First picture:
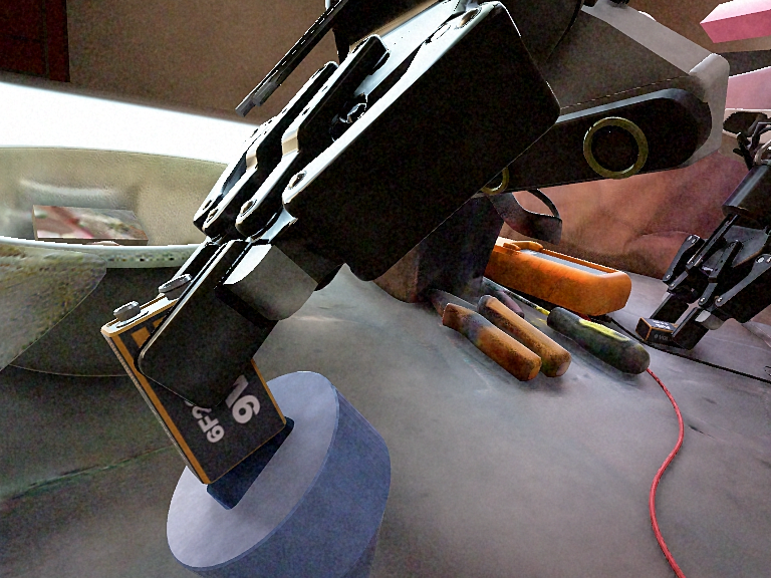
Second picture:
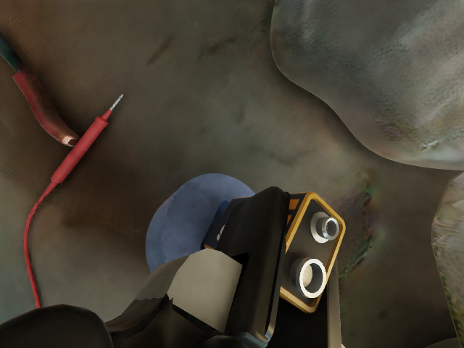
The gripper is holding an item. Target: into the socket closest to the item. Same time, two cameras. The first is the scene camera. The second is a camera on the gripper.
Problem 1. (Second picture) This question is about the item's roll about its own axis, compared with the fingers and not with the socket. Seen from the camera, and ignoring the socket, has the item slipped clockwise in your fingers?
No

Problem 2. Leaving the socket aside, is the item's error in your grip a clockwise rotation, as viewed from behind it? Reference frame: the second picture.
No

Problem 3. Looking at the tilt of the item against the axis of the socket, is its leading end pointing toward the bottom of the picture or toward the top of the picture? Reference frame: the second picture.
up

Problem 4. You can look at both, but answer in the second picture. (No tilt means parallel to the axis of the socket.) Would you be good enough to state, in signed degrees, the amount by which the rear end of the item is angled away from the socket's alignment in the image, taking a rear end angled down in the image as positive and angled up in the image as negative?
+13°

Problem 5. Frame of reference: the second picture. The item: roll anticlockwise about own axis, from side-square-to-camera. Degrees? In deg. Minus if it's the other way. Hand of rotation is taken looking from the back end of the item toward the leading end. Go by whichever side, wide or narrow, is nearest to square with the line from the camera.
-21

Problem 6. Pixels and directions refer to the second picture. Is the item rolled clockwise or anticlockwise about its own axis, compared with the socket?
clockwise

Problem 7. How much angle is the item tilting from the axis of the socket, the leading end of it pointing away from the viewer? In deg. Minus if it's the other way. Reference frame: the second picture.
+11

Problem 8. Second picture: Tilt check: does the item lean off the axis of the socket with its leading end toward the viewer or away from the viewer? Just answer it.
away
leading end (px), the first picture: (239, 445)
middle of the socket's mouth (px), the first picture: (250, 455)
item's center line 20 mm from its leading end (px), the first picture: (204, 386)
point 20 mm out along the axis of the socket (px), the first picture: (199, 415)
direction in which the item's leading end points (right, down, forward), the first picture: [0.36, 0.88, 0.32]
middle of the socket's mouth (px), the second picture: (227, 232)
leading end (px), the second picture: (232, 230)
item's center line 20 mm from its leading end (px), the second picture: (257, 236)
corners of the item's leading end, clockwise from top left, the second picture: (234, 195), (259, 216), (231, 267), (200, 246)
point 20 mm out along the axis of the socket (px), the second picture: (254, 224)
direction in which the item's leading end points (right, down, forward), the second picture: [-0.44, 0.14, 0.89]
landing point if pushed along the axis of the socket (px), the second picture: (226, 232)
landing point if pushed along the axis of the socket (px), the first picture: (251, 455)

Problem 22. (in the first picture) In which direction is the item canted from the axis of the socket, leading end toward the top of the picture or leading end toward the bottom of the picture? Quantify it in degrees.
17 deg down

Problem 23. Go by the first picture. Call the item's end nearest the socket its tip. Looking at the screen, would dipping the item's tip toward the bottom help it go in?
No
